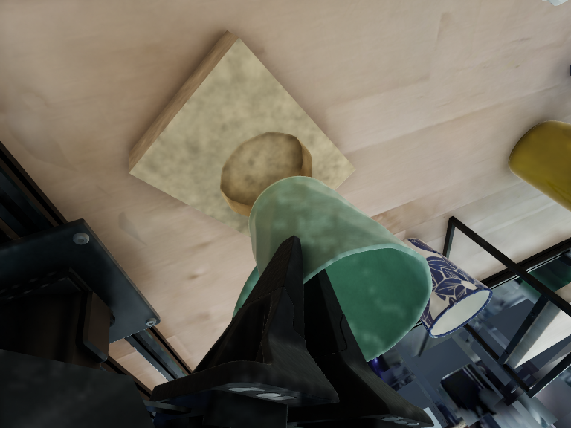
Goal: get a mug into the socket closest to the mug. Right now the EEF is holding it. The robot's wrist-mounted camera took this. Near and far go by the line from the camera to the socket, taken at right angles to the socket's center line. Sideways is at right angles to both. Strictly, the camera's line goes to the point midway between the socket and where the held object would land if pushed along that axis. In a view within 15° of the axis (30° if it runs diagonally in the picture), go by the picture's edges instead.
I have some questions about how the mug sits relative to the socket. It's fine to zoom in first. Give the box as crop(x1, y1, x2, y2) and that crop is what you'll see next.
crop(180, 100, 500, 420)
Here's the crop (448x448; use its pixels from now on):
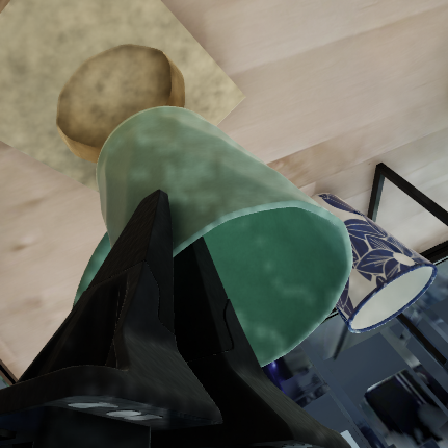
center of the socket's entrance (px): [124, 109]
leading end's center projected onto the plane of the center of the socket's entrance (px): [144, 143]
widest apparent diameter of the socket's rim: 137 px
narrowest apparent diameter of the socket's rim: 112 px
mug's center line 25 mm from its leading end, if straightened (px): [177, 193]
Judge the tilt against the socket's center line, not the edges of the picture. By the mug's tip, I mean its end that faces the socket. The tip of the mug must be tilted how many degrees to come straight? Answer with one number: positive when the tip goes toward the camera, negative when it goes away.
+10°
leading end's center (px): [158, 164]
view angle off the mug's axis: 35°
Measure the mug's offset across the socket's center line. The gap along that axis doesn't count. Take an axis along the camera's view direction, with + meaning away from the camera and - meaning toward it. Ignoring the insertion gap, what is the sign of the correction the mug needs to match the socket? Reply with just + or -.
-
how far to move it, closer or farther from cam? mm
closer, 28.4 mm
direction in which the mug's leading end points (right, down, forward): [-0.29, -0.48, 0.83]
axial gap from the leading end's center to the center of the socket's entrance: 19.8 mm
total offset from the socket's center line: 28.4 mm
